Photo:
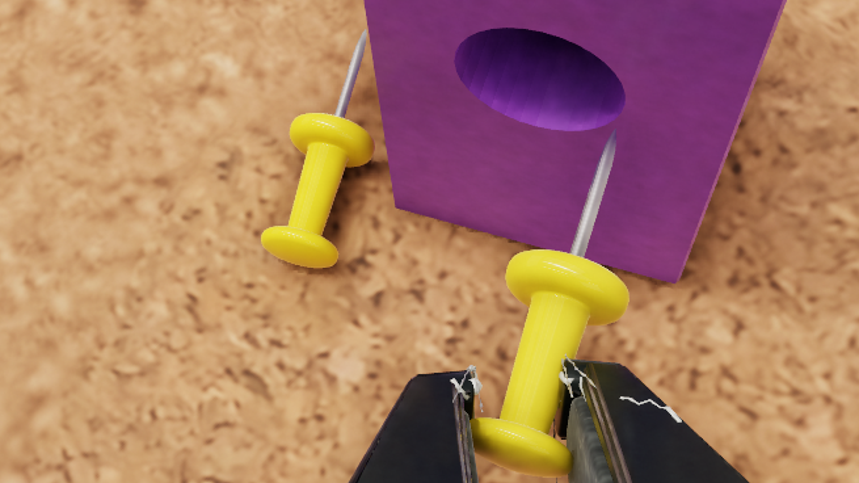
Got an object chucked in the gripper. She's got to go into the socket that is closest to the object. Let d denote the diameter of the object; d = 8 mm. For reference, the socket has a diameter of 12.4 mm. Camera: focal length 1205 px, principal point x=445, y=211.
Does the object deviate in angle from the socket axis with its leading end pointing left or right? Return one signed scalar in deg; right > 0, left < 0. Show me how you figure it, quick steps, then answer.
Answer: Leading end at x=615, y=128
20 mm back along its center line: x=530, y=404
If it were straight, that would be at x=536, y=404
The difference has a component of 5.0 px left
At about 16.57 px/mm, that's 5.0 / 16.57 = 0.3 mm
Its rear end leans asin(0.3 / 20) = 1° that way, so its leading end points right
Answer: 1
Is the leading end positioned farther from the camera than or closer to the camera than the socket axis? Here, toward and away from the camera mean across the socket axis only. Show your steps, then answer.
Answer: Leading end at x=615, y=128, socket at x=538, y=82
Gap along the axis ≈ 3.0 mm
Pushed straight in, it lands at x=626, y=91
Its miss has a component of 15.7 px closer to the camera
Scale that way ≈ 7.59 px/mm
Offset = 15.7 / 7.59 = 2.1 mm
Answer: Closer
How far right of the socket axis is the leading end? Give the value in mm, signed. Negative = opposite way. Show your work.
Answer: Leading end at x=615, y=128, socket at x=538, y=82
Gap along the axis ≈ 3.0 mm
Pushed straight in, it lands at x=626, y=91
Its miss has a component of 86.7 px right
Scale that way ≈ 14.47 px/mm
Offset = 86.7 / 14.47 = 6.0 mm
Answer: 6.0
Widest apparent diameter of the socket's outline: 177 px
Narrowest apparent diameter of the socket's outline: 92 px
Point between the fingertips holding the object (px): x=514, y=395
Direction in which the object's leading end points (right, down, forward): [0.31, -0.86, 0.39]
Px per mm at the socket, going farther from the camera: 7.4
